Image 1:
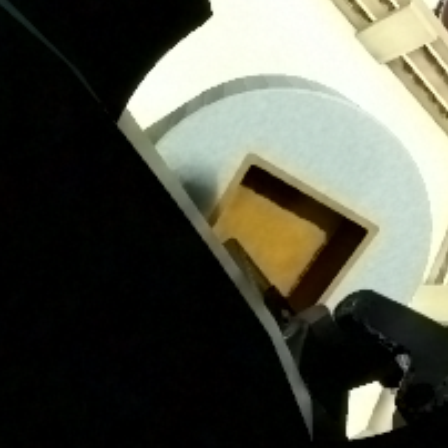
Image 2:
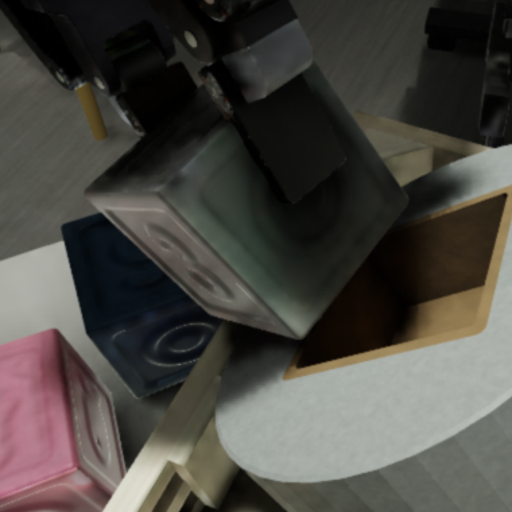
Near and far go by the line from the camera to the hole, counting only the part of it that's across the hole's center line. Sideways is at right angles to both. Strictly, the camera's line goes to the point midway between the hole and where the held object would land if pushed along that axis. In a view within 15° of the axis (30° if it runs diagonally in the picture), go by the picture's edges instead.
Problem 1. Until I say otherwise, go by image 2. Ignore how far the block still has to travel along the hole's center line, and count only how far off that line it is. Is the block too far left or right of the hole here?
left
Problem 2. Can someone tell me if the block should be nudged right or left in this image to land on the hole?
It should be nudged right.
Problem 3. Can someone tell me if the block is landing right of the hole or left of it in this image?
It's landing left of it.
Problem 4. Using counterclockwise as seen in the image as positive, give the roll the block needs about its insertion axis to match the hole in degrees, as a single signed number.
25
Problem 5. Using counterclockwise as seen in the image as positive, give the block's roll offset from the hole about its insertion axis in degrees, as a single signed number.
-25
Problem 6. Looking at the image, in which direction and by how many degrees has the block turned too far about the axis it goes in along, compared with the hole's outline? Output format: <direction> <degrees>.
clockwise 25
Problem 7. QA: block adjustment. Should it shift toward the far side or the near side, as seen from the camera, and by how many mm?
Near side, 27.5 mm
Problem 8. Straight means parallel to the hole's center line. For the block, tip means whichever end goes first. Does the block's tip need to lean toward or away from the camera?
It needs to lean toward the camera.
